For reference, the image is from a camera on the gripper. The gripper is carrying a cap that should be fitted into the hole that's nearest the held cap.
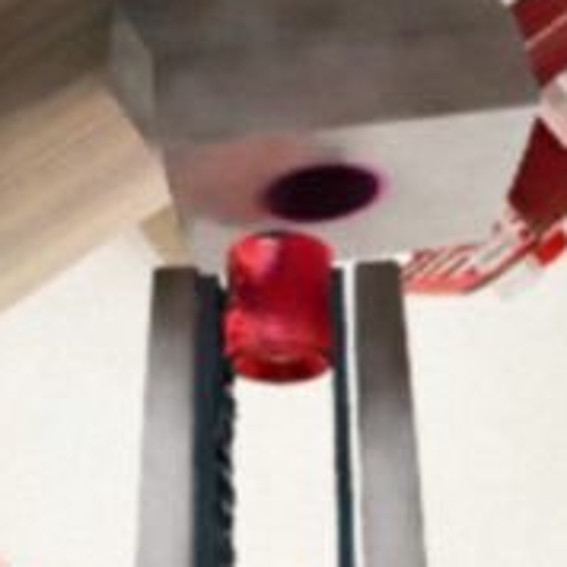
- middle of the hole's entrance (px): [321, 195]

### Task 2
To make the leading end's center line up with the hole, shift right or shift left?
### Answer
right
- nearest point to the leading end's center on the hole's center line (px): [329, 243]
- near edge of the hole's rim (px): [318, 166]
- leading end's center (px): [279, 256]
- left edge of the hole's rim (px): [262, 203]
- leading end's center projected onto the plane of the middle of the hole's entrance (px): [273, 208]

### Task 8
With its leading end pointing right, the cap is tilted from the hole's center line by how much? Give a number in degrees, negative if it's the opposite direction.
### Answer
+6

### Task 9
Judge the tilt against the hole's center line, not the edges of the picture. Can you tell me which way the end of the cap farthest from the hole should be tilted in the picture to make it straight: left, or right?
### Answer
Right

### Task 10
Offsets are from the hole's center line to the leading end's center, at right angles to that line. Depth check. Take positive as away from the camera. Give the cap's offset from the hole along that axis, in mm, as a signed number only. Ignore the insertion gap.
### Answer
+2

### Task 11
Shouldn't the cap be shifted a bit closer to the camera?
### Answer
Yes

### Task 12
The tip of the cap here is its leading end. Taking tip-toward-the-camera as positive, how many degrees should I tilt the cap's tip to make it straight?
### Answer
5 degrees

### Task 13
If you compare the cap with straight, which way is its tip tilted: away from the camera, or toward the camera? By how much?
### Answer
Away from the camera, 5 degrees
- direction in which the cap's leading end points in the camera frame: [-0.01, -0.78, 0.63]
